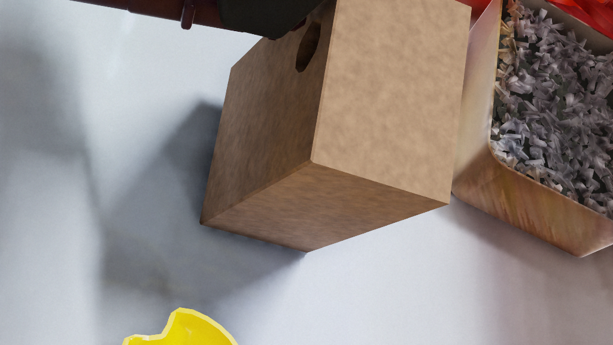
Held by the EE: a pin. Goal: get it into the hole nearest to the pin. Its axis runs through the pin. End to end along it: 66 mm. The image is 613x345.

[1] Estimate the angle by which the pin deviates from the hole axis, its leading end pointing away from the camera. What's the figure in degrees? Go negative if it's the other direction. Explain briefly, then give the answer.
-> If it were straight, the pin would be seen about 73° from end-on
It's seen about 76° from end-on
Its tail end leans 76 - 73 = 3° away from the camera, so its leading end points towards the camera
Answer: -3
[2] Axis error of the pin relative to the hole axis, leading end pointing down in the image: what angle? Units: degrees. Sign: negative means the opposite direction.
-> -9
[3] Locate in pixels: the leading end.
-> (304, 20)
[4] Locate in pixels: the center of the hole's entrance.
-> (308, 46)
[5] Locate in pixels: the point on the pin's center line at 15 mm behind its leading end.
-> (240, 8)
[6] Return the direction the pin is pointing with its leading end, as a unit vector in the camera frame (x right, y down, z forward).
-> [0.96, 0.13, 0.26]
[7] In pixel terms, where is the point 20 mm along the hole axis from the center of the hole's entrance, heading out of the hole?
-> (227, 17)
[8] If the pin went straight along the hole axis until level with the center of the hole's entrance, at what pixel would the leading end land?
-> (314, 23)
